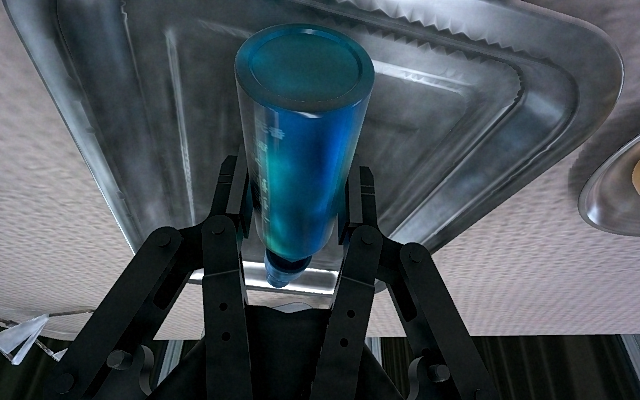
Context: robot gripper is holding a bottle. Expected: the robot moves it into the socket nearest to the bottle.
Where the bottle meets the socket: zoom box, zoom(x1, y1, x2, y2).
zoom(230, 140, 380, 290)
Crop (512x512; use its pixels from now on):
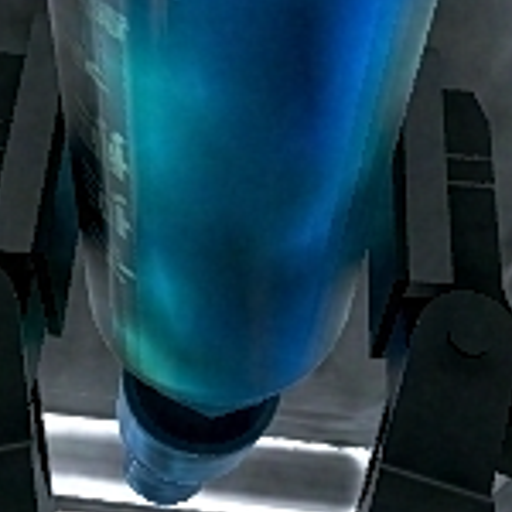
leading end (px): (216, 353)
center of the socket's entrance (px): (203, 379)
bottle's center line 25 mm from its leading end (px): (221, 285)
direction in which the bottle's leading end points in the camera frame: [-0.09, 0.52, 0.85]
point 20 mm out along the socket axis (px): (224, 331)
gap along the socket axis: 12.0 mm
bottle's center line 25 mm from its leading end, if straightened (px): (245, 286)
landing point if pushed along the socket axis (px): (204, 380)
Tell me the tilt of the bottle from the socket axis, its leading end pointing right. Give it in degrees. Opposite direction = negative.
+8
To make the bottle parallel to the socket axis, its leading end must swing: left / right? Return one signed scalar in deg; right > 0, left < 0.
-8
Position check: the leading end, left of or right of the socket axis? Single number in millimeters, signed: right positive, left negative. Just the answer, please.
+0.3
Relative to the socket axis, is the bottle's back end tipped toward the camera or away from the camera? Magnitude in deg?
3 degrees toward
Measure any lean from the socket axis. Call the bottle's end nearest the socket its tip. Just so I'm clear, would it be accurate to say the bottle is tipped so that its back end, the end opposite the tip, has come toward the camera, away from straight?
Yes
